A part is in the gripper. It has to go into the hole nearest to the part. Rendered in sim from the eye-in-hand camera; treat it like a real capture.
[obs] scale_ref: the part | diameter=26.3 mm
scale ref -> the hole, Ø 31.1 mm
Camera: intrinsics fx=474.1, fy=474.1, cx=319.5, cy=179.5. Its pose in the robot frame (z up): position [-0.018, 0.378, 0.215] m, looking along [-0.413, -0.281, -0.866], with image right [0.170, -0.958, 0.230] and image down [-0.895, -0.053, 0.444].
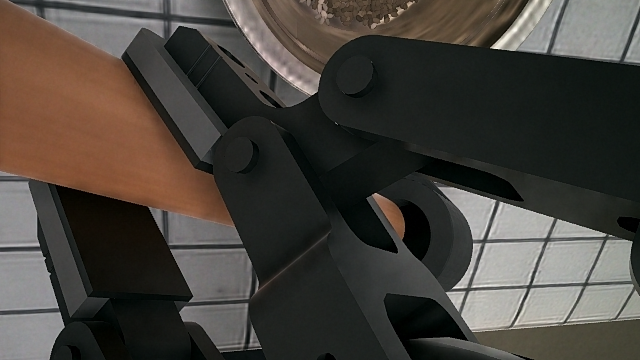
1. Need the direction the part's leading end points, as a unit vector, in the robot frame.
[-0.47, -0.74, -0.49]
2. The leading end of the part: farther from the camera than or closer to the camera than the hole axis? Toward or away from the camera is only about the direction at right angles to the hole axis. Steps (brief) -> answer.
Leading end at x=376, y=228, hole at x=393, y=235
Gap along the axis ≈ 0.6 mm
Pushed straight in, it lands at x=377, y=229
Its miss has a component of 17.8 px farther from the camera
Scale that way ≈ 2.22 px/mm
Offset = 17.8 / 2.22 = 8.0 mm
Final answer: Farther
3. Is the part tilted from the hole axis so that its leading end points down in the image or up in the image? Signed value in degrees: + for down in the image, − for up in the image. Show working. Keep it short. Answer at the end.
Leading end at x=376, y=228
50 mm back along its center line: x=313, y=205
If it were straight, that would be at x=314, y=206
The difference has a component of 0.7 px up in the image
At about 3.02 px/mm, that's 0.7 / 3.02 = 0.2 mm
Its back end leans asin(0.2 / 50) = 0° that way
Final answer: 0
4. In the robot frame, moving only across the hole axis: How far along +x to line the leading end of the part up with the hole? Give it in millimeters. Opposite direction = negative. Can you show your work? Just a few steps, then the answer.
Move down in the image ≈ 0.2 mm, along [-0.87, 0.29, 0.39]
Move farther from the camera ≈ -8.0 mm, along [-0.14, 0.61, -0.78]
x: 0.2 × -0.87 + -8.0 × -0.14 = 0.9 mm
Final answer: 0.9
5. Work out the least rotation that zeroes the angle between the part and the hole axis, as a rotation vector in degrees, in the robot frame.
[0, 0, 0]
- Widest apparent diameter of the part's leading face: 62 px
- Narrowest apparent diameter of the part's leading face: 56 px
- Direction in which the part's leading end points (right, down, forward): [0.52, 0.24, 0.82]
